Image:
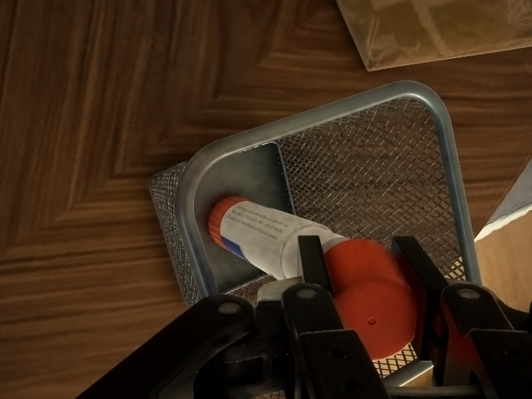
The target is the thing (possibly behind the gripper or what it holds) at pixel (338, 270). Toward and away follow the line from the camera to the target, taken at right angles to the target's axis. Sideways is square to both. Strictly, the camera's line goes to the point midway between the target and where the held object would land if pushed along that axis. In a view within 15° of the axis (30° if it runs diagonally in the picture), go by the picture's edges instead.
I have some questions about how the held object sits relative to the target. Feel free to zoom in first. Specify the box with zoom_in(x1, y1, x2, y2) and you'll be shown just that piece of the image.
zoom_in(250, 160, 460, 370)
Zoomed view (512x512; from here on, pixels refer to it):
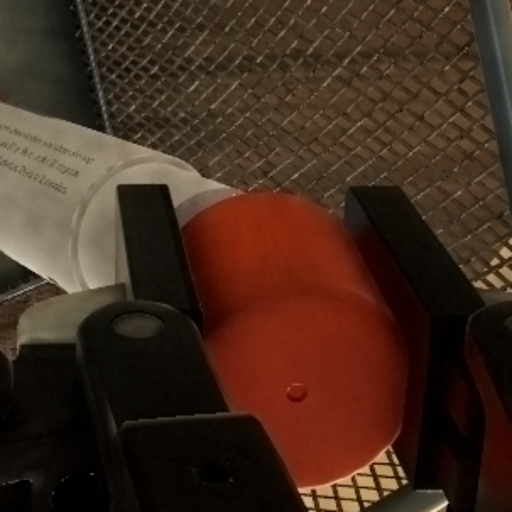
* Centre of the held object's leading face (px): (259, 286)
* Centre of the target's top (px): (215, 270)
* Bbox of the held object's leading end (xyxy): [156, 191, 363, 376]
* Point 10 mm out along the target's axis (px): (257, 289)
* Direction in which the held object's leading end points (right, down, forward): [0.00, -0.32, 0.95]
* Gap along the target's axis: 10.6 mm
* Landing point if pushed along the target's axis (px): (214, 266)
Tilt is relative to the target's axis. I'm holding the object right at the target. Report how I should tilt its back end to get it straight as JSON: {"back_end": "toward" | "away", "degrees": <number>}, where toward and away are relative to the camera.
{"back_end": "away", "degrees": 18}
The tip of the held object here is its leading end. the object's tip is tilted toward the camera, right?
no
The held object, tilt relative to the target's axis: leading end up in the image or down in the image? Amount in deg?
Up, 21°
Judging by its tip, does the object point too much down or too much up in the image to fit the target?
up
